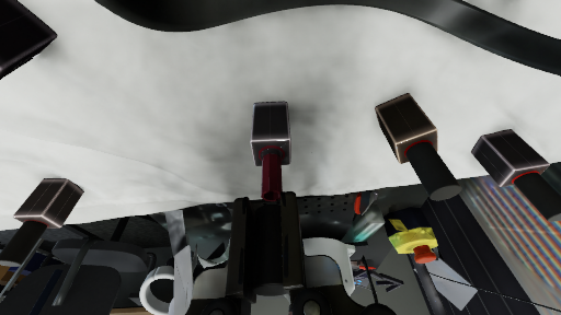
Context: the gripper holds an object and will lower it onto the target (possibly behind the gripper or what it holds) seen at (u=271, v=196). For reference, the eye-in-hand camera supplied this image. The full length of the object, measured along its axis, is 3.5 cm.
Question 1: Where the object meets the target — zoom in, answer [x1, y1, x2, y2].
[180, 95, 400, 315]
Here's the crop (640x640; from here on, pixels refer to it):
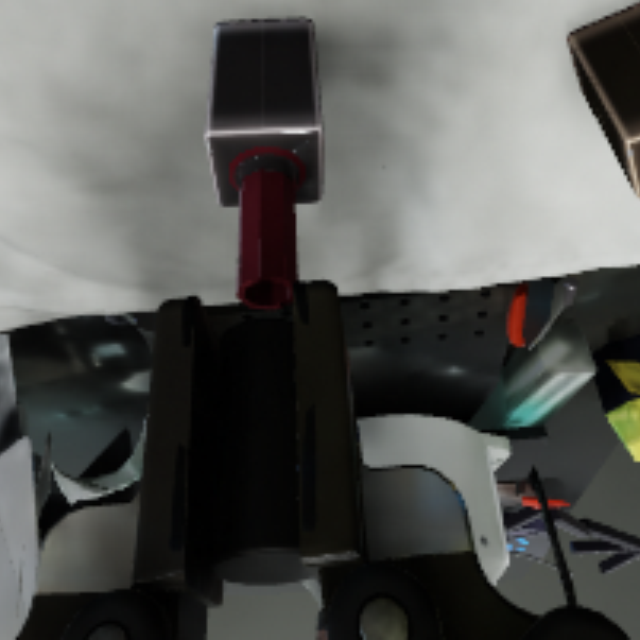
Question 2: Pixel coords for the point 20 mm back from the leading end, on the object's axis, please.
[268, 459]
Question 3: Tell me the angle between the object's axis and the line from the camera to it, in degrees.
59
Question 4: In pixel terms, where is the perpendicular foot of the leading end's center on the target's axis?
[268, 365]
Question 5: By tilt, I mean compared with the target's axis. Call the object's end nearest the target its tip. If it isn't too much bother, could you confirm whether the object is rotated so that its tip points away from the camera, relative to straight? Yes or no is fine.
Yes
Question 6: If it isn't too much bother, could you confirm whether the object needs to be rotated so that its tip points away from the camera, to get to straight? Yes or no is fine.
No
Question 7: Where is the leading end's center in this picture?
[266, 343]
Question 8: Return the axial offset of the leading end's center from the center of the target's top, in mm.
15.3
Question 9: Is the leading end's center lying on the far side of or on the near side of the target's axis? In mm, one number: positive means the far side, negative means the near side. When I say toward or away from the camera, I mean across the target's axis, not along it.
-8.4
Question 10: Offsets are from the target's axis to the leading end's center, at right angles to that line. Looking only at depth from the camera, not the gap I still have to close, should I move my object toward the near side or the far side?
Toward the far side.
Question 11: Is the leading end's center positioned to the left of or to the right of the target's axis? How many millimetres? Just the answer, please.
0.3 mm left
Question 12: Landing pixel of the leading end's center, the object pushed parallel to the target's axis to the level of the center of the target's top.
[265, 270]
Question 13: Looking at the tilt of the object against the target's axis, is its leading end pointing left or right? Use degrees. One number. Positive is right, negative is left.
0
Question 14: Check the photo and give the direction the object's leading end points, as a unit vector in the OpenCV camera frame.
[-0.04, -0.70, 0.71]
